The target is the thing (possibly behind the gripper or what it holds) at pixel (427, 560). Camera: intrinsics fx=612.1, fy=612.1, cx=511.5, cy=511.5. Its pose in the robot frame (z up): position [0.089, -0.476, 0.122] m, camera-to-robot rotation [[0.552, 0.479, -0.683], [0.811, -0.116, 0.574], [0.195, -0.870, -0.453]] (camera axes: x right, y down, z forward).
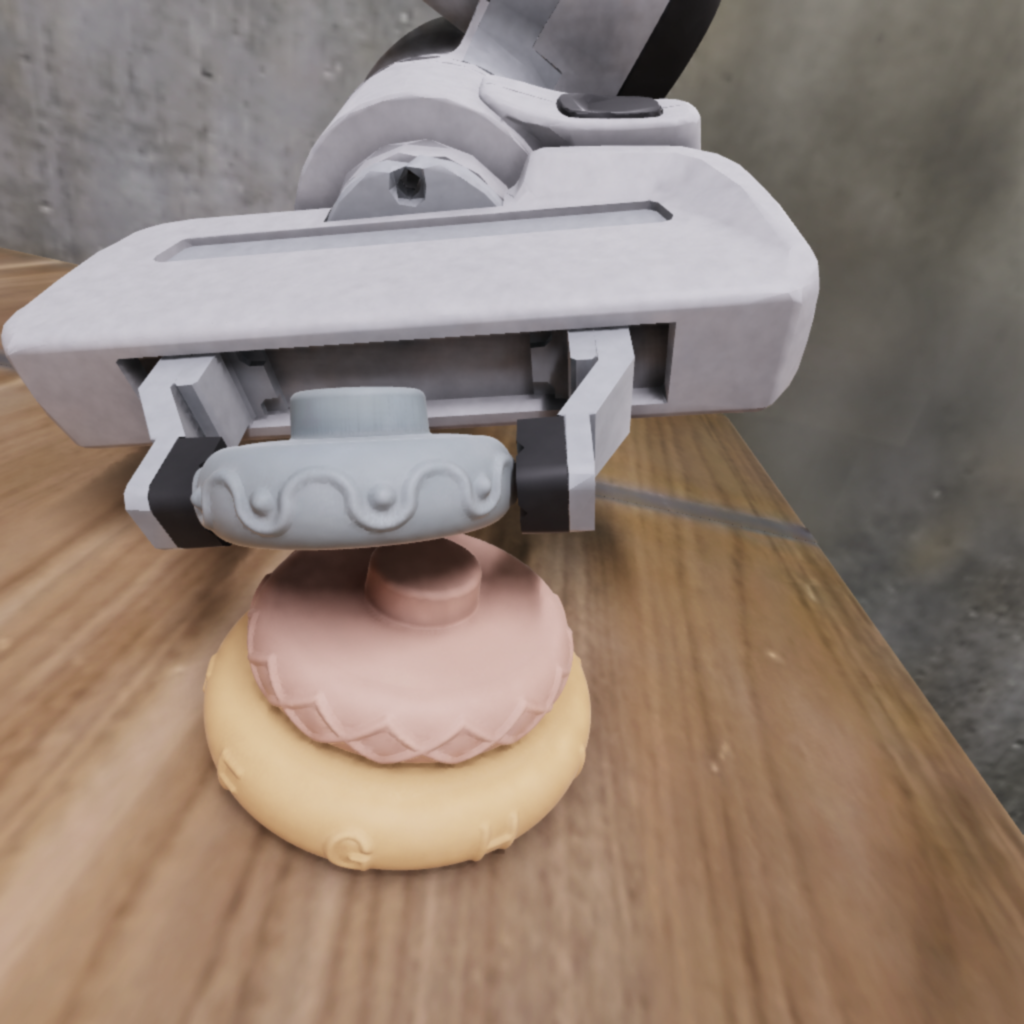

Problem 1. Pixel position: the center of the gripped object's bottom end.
[368, 526]
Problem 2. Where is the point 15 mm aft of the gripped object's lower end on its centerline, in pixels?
[363, 452]
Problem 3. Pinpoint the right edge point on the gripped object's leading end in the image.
[504, 517]
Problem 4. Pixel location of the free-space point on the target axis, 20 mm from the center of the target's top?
[439, 483]
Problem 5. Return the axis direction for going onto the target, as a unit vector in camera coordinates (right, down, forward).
[-0.20, 0.87, 0.45]
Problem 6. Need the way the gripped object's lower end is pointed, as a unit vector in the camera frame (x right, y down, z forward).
[0.04, 0.99, 0.13]
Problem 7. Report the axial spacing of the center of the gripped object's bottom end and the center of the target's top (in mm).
13 mm
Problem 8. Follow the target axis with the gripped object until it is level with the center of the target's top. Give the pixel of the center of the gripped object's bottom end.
[363, 579]
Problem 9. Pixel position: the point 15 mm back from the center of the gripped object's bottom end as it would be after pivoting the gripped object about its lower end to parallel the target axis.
[375, 459]
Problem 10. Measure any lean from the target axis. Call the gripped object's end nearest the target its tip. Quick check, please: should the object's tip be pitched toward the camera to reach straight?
No
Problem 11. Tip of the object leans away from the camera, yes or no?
No
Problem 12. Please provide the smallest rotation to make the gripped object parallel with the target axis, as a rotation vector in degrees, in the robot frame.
[0, 24, 0]
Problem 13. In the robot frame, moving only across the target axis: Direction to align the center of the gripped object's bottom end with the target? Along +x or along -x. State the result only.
-x
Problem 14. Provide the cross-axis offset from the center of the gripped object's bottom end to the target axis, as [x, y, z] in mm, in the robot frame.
[-2.4, 16.5, 0.0]
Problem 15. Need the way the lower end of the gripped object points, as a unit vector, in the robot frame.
[0.41, -0.01, -0.91]
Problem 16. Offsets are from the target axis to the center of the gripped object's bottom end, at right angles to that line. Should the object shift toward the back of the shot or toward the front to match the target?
Toward the back
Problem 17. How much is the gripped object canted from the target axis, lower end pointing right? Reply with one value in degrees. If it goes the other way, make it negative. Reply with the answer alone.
11
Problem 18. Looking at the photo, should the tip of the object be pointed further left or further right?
It should be pointed further left.
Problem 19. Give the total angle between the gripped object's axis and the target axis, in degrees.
24 degrees
